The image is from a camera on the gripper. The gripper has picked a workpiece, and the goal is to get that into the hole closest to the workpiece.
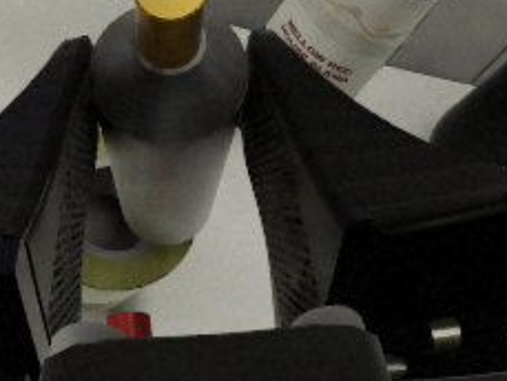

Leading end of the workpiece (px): (166, 203)
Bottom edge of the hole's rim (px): (114, 251)
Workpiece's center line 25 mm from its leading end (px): (167, 182)
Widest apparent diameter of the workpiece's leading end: 90 px
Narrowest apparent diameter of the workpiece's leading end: 83 px
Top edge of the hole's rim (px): (115, 165)
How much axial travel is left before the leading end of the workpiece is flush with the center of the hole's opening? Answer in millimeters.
Can't tell exactly at this size: probably 2 to 24 mm. A closer look would settle it.
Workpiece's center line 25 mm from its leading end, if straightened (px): (186, 182)
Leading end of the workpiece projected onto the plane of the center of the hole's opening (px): (163, 206)
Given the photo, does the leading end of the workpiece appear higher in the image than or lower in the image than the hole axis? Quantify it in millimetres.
1.1 mm higher
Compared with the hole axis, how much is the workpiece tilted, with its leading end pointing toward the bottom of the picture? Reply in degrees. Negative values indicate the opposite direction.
0
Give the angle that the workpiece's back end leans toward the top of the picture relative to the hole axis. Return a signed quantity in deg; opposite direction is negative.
0
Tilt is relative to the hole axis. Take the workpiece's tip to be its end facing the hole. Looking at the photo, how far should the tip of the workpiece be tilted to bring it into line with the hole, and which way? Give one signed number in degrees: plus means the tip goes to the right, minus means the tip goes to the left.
-12°
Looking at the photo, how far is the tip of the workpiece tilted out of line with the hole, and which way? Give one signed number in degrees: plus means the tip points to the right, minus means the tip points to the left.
12°
